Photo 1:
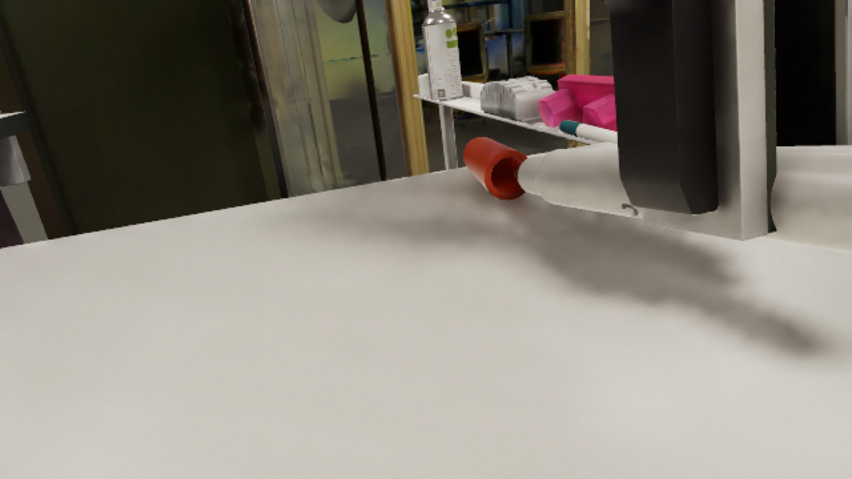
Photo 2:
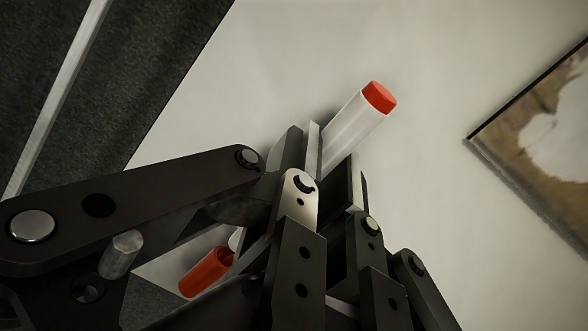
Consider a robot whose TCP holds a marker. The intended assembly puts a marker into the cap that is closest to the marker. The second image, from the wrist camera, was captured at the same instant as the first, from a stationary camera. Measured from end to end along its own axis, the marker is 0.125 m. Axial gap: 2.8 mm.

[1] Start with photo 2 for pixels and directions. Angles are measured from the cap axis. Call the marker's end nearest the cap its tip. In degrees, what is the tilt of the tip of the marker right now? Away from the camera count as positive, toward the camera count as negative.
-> +12.4°
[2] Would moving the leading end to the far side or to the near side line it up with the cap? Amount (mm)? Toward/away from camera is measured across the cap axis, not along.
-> far side, 1.6 mm
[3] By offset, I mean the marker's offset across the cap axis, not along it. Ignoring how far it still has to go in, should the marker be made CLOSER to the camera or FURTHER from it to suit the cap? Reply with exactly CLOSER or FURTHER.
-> FURTHER
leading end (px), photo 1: (515, 173)
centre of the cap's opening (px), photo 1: (509, 175)
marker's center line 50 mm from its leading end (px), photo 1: (614, 181)
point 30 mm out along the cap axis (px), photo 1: (543, 200)
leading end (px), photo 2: (226, 255)
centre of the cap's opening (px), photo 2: (225, 257)
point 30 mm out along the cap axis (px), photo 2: (260, 228)
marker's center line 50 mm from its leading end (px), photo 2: (274, 206)
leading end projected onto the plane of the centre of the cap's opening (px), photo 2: (223, 257)
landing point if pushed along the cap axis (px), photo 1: (512, 171)
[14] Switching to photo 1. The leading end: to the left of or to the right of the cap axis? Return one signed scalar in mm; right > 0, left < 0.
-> 0.9
